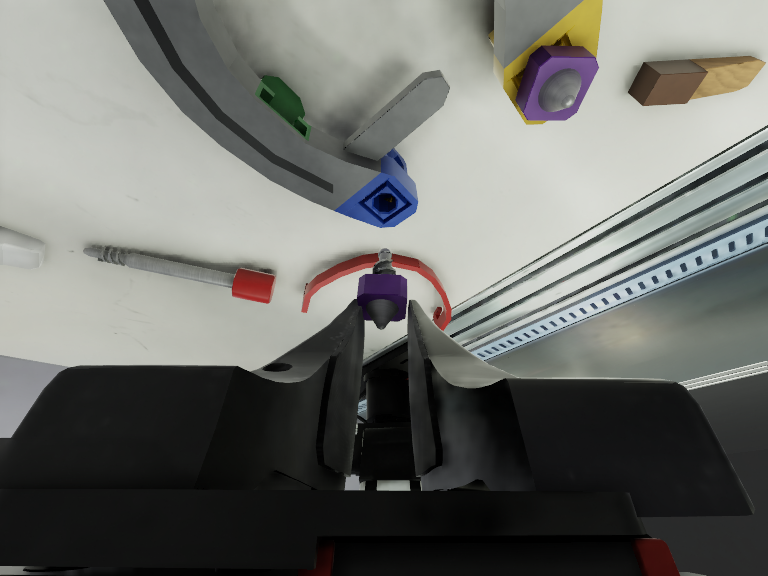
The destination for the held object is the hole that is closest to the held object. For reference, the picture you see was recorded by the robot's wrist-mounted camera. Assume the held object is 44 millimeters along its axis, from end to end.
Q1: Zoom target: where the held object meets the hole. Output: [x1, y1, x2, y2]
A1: [290, 160, 430, 300]
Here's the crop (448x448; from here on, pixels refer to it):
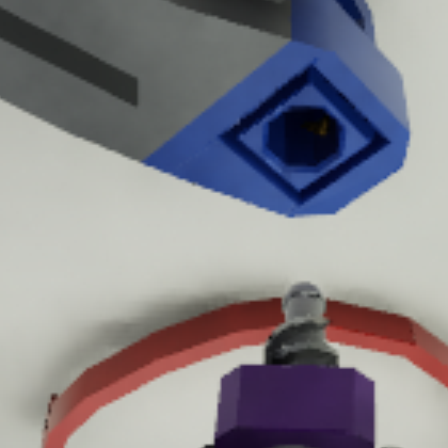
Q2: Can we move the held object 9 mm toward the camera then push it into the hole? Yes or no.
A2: No. Tilt the held object's tail end 4° right, pivoting on its leading end. Then make that move, and slide it straight in.
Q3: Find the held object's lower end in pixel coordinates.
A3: (304, 292)
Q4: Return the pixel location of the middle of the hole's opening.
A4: (303, 140)
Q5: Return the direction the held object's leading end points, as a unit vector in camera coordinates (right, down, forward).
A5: [0.04, -0.79, 0.61]
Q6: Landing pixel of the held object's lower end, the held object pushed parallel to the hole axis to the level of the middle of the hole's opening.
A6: (299, 184)
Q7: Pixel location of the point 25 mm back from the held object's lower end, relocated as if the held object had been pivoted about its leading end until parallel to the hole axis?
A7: (311, 422)
